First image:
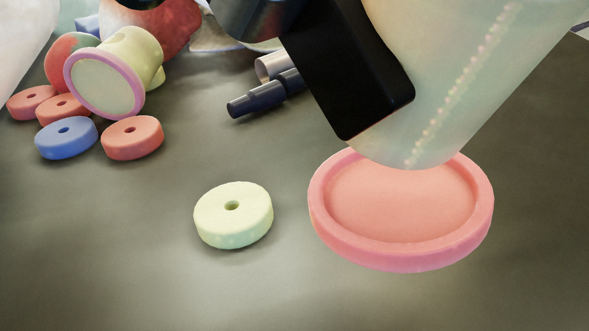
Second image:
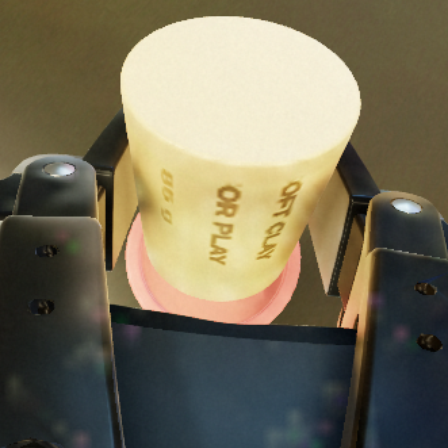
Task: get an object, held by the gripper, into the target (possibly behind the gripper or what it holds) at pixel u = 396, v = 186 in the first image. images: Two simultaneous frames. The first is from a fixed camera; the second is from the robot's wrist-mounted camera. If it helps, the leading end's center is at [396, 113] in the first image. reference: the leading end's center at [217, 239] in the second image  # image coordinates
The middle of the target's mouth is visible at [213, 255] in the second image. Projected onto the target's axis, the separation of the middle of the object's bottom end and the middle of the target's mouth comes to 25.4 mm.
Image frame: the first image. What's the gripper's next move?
Tilt the object's back end 17.1° to the left and 16.5° away from the viewer, pivoting on its leading end. Then push it straight in.
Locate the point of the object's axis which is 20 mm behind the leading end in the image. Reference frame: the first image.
[423, 56]
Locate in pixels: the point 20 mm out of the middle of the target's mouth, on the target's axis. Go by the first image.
[397, 130]
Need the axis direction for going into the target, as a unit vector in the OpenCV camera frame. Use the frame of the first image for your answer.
[0.12, 0.80, 0.59]
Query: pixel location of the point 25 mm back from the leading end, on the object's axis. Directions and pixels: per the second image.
[227, 174]
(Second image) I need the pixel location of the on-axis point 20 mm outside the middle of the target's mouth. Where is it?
[216, 242]
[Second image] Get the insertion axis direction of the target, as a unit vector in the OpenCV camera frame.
[-0.03, 0.46, 0.88]
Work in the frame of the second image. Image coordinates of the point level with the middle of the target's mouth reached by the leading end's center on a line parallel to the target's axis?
[213, 256]
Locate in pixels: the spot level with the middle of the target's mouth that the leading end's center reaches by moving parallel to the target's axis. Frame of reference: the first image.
[395, 186]
